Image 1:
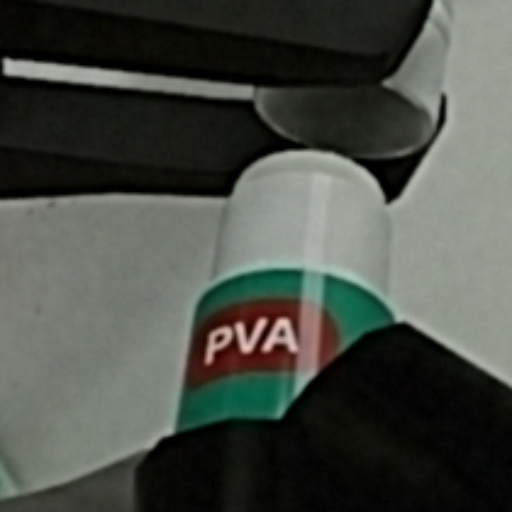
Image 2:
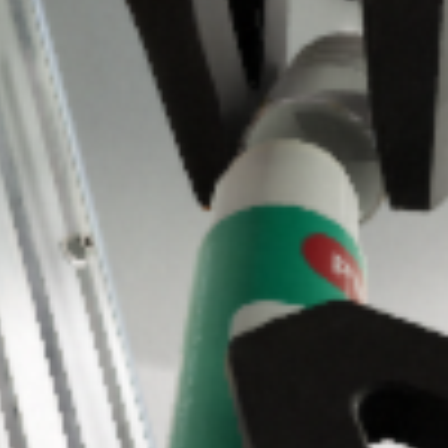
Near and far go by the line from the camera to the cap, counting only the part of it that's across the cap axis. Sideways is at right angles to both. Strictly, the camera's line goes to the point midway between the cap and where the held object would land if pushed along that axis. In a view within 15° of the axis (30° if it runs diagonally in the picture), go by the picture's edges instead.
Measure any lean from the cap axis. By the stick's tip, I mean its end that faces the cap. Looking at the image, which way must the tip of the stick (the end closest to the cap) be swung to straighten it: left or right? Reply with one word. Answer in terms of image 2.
right

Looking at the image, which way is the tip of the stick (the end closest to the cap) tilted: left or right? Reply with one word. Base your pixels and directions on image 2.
left

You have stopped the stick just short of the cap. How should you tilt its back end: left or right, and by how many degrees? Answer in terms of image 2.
Left, 15.1°

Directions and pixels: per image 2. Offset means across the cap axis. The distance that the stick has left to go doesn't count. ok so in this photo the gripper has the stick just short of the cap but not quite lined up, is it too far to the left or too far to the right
too far to the left

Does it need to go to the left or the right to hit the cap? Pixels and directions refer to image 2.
right

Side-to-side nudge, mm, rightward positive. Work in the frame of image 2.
1.2 mm

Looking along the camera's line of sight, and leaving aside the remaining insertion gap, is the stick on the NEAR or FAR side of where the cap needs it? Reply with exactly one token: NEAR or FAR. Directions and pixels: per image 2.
NEAR

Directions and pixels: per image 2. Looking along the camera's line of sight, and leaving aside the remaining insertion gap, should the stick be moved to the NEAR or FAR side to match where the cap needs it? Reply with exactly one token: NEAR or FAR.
FAR

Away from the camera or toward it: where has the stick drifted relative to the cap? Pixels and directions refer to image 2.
Toward it
